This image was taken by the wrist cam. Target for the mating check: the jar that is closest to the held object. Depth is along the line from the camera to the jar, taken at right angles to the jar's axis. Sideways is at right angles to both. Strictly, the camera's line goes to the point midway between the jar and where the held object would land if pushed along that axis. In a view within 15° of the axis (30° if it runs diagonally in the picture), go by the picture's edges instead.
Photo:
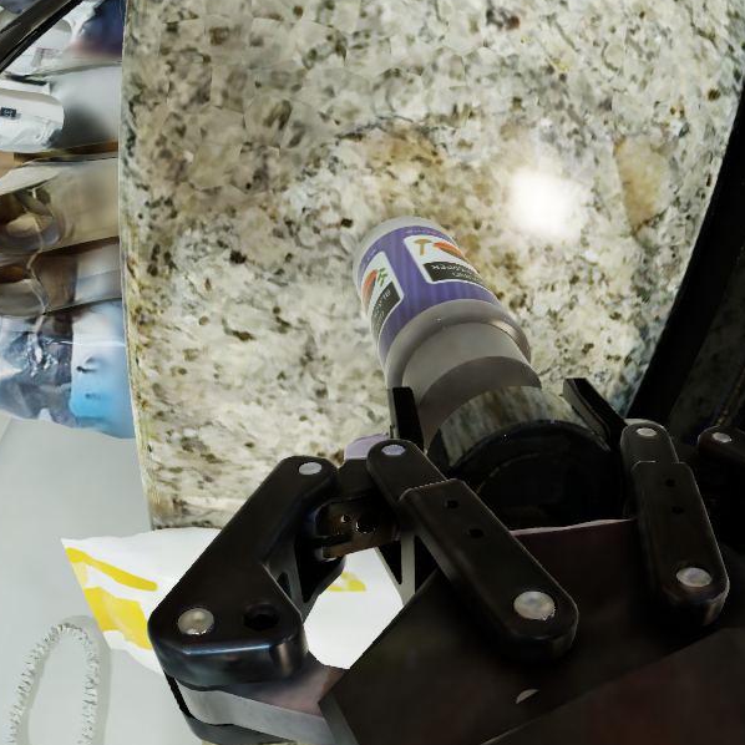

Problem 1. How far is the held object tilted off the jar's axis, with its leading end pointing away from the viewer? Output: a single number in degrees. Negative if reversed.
17
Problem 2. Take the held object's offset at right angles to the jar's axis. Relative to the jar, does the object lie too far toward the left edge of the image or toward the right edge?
It lies too far toward the right edge.
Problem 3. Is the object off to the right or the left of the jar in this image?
The right
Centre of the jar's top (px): [481, 413]
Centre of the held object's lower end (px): [510, 467]
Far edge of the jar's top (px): [501, 455]
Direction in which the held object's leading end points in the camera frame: [-0.04, -0.31, 0.95]
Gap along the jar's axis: 2.31 cm
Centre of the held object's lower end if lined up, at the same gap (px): [508, 468]
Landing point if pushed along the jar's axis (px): [483, 413]
